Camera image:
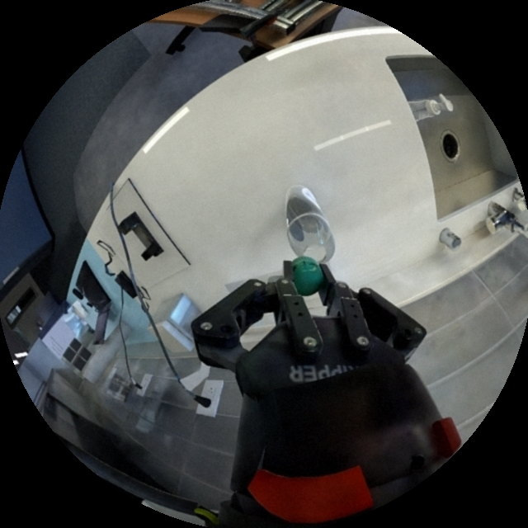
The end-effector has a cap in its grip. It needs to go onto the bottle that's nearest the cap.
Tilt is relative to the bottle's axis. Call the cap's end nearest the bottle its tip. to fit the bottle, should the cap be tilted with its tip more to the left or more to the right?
right

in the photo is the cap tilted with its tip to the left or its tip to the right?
left

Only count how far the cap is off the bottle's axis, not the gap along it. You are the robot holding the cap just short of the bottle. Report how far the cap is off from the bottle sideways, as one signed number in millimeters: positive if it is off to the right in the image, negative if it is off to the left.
-13.3 mm

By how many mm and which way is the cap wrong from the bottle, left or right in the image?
13.3 mm left

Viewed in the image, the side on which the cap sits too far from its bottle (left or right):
Left

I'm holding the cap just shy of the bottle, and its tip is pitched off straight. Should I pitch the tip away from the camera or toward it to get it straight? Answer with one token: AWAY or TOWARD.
TOWARD

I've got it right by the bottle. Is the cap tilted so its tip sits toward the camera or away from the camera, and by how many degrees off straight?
Tip away from the camera, 11°

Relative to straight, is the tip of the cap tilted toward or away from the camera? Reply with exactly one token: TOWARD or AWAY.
AWAY
